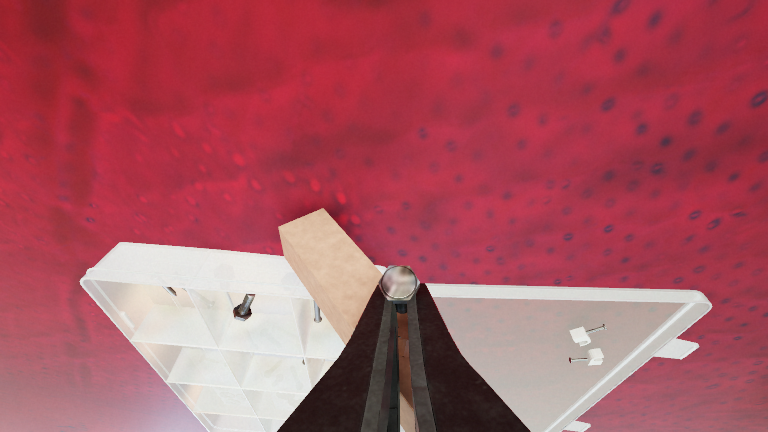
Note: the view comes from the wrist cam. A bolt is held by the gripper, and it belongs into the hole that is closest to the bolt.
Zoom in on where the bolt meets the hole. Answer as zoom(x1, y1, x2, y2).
zoom(310, 230, 460, 380)
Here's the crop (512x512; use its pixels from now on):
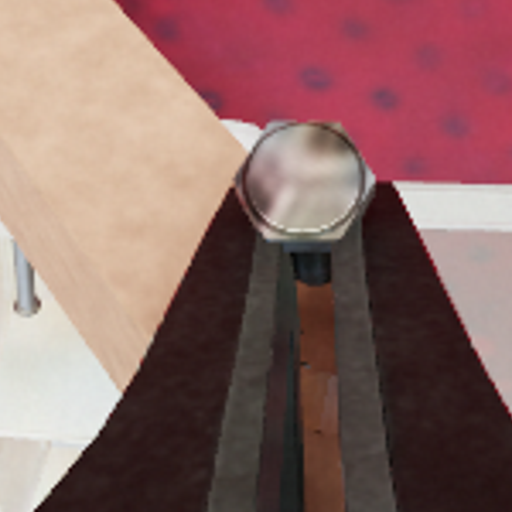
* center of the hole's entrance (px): [324, 403]
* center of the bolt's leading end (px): [315, 262]
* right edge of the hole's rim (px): [356, 410]
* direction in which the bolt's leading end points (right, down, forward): [0.09, 0.54, 0.84]
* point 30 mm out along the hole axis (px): [361, 223]
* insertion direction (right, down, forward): [-0.06, 0.73, 0.68]
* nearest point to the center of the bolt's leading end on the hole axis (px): [340, 322]
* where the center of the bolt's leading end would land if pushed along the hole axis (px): [301, 344]
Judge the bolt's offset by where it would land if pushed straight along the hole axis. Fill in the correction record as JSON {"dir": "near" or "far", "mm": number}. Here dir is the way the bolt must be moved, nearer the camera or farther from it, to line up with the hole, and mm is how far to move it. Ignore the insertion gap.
{"dir": "near", "mm": 5.5}
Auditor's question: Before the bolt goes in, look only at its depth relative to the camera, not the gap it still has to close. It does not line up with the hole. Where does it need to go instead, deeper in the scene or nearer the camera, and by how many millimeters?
Nearer the camera, 5.5 mm
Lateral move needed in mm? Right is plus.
3.2 mm
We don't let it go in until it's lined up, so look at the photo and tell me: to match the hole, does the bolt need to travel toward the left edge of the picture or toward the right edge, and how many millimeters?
Toward the right edge, 3.2 mm
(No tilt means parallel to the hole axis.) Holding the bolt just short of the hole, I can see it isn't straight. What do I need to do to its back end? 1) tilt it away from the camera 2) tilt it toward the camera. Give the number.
1
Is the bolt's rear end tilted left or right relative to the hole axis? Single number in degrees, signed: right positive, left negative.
-5
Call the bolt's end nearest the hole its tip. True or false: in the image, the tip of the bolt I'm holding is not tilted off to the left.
True
